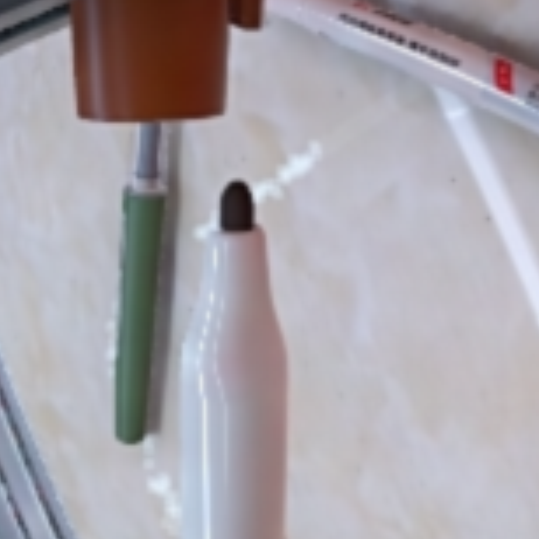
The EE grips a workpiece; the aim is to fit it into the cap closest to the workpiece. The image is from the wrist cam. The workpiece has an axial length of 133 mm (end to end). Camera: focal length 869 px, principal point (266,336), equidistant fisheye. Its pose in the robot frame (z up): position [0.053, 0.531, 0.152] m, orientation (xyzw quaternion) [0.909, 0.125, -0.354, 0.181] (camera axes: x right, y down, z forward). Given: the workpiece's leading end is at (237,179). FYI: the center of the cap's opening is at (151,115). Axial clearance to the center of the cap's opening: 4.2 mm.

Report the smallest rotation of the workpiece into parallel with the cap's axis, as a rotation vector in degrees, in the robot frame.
[-3, 0, 4]
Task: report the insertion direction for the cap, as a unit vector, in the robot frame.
[-0.13, 0.99, 0.00]
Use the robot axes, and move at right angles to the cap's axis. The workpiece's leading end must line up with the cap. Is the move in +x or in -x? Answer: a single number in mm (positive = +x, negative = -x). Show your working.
Move right ≈ -6.0 mm, along [0.66, 0.08, -0.75]
Move away from the camera ≈ 3.9 mm, along [-0.74, -0.10, -0.67]
x: -6.0 × 0.66 + 3.9 × -0.74 = -6.8 mm
Answer: -6.8
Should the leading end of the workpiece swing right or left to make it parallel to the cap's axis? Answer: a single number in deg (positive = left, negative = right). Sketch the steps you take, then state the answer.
Leading end at (237,179)
20 mm back along its center line: (234,434)
If it were straight, that would be at (237,444)
The difference has a component of 2.2 px left
At about 13.06 px/mm, that's 2.2 / 13.06 = 0.2 mm
Its rear end leans asin(0.2 / 20) = 1° that way, so its leading end points right
Answer: 1
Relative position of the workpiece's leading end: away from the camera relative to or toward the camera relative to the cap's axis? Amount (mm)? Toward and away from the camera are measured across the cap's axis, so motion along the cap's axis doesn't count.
Unclear from this view: probably between 12.0 mm toward and 1.0 mm toward. I'd look again from closer, or from another side.
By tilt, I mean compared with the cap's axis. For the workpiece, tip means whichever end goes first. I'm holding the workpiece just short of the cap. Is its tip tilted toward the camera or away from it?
Toward the camera.
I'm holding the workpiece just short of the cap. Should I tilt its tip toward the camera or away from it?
Away from the camera.
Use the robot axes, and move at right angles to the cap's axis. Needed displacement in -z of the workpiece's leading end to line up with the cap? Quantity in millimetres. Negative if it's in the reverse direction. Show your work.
Move right ≈ -6.0 mm, along [0.66, 0.08, -0.75]
Move away from the camera ≈ 3.9 mm, along [-0.74, -0.10, -0.67]
z: -6.0 × -0.75 + 3.9 × -0.67 = 1.9 mm
Answer: -1.9
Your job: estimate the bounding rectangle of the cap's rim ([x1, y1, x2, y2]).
[86, 109, 216, 121]
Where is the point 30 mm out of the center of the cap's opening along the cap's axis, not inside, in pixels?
(163,487)
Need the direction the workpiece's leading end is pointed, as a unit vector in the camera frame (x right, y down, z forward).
[0.02, -0.91, -0.41]
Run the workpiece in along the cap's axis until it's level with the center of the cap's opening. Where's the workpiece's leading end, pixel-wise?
(237,119)
